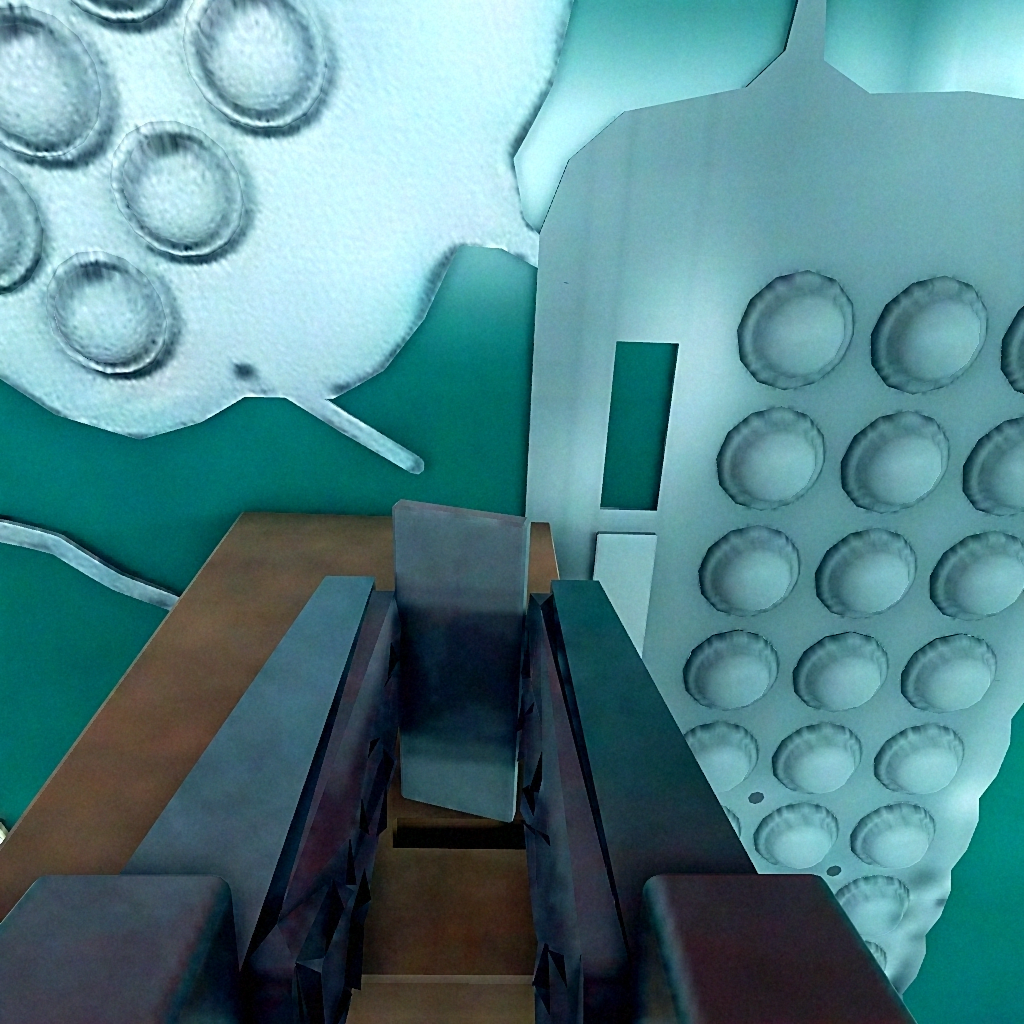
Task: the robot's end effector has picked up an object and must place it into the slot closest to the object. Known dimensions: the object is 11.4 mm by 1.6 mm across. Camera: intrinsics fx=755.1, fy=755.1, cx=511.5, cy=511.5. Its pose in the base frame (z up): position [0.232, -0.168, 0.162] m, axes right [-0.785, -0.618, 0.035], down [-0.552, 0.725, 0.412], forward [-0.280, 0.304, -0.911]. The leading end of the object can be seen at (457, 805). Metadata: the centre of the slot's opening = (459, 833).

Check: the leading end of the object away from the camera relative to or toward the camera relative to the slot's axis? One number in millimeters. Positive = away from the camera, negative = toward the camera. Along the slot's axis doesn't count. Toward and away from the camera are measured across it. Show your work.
Leading end at (457, 805), slot at (459, 833)
Gap along the axis ≈ 2.6 mm
Pushed straight in, it lands at (457, 825)
Its miss has a component of 7.8 px away from the camera
Scale that way ≈ 8.0 px/mm
Offset = 7.8 / 8.0 = 1.0 mm
=> 1.0
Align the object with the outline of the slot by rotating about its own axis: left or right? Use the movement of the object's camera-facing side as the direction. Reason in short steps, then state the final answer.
Across its leading end, its midline runs from (403, 792) to (513, 818)
Matched to the slot, that would run from (399, 805) to (515, 806)
So it's rolled about 16° left
=> Right
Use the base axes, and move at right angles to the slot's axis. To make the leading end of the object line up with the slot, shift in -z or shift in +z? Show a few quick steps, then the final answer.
Move right ≈ 0.3 mm, along [-0.82, -0.58, -0.01]
Move away from the camera ≈ -1.0 mm, along [0.01, 0.00, -1.00]
z: 0.3 × -0.01 + -1.0 × -1.0 = 1.0 mm
=> +z
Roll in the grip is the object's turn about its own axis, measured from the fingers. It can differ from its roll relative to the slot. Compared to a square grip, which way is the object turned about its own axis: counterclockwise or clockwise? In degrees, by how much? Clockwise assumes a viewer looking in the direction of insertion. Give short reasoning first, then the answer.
Across its leading end, its midline runs from (403, 792) to (513, 818)
Square in the fingers, that would run from (399, 805) to (515, 805)
So it's rolled about 17° clockwise
=> Clockwise, 17°
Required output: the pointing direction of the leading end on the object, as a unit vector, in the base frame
[-0.59, 0.81, -0.01]
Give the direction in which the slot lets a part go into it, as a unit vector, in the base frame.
[-0.58, 0.82, 0.00]
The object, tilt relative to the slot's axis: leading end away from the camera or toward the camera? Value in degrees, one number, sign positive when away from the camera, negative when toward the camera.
1
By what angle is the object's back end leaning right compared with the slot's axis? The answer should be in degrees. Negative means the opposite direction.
-1
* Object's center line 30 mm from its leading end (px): (460, 533)
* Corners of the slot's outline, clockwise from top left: (393, 817), (527, 819), (529, 849), (388, 847)
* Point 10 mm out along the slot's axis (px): (462, 754)
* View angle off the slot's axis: 43°
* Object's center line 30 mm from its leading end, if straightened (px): (465, 531)
